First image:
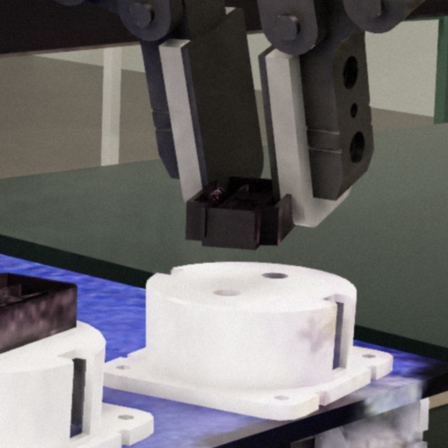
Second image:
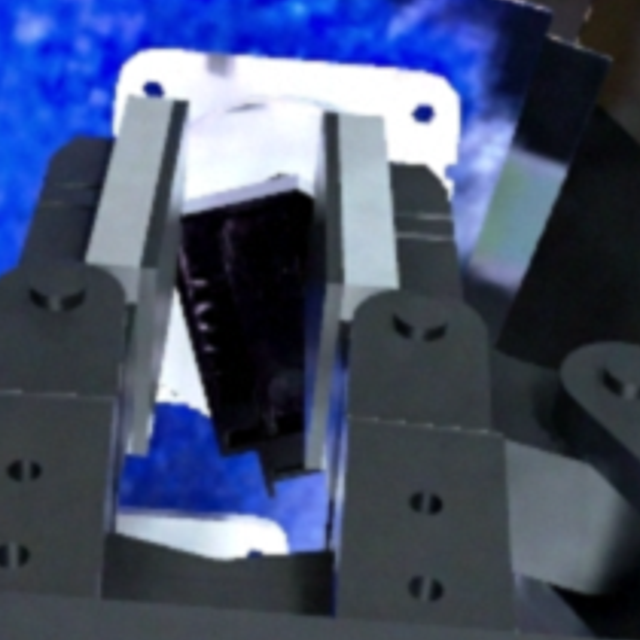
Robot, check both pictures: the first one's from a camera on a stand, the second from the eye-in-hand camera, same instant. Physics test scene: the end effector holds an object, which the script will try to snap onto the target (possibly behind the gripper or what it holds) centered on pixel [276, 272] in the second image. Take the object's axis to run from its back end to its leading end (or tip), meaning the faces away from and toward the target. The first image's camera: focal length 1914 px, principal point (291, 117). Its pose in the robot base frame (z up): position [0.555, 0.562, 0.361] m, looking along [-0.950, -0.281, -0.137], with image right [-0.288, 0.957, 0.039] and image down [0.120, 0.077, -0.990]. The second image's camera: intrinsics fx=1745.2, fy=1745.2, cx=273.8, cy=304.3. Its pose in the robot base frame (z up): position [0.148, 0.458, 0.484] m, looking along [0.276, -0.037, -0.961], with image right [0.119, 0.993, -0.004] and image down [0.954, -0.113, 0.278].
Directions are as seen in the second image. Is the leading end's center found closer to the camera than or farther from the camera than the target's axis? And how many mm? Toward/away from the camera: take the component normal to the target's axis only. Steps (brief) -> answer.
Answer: The second image: leading end at (270, 323), target at (276, 272)
The first image: leading end at (244, 230), target at (251, 284)
Let g be the gap along the axis, d the offset away from the second image's camera, and s the offset to the right in the second image
s ≈ -0.6 mm
In the second image it looks 6.0 mm out along the axis: 0.26 g + 0.97 d + 0.01 s = 6.0
In the first image it looks 10.4 mm out along the axis: 0.97 g - 0.2 d - 0.09 s = 10.4
Solving: g = 11.3 mm, d = 3.2 mm
=> farther, 3.2 mm

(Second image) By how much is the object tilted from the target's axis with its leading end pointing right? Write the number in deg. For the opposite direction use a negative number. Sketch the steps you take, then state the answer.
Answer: Leading end at (270, 323)
10 mm back along its center line: (270, 350)
If it were straight, that would be at (269, 349)
The difference has a component of 0.3 px right
At about 8.95 px/mm, that's 0.3 / 8.95 = 0.0 mm
Its back end leans asin(0.0 / 10) = 0° that way
=> 0

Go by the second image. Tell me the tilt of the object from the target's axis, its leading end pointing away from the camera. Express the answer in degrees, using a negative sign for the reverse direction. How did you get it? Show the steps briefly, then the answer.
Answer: If it were straight, the object would be seen about 17° from end-on
It's seen about 17° from end-on
Its back end leans 17 - 17 = 0°
=> 0

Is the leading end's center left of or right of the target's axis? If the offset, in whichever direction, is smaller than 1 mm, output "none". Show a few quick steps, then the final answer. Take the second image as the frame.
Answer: Leading end at (270, 323), target at (276, 272)
Gap along the axis ≈ 11.3 mm
Pushed straight on, it lands at (271, 296)
Its miss has a component of 4.7 px left
Scale that way ≈ 8.12 px/mm
Offset = 4.7 / 8.12 = 0.6 mm
=> none
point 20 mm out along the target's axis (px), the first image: (255, 184)
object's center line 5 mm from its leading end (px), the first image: (244, 205)
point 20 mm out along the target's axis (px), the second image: (275, 318)
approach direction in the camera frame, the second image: [0.00, -0.28, 0.96]
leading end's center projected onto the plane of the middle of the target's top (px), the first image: (241, 286)

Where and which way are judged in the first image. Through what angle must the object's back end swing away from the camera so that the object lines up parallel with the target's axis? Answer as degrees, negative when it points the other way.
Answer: 1
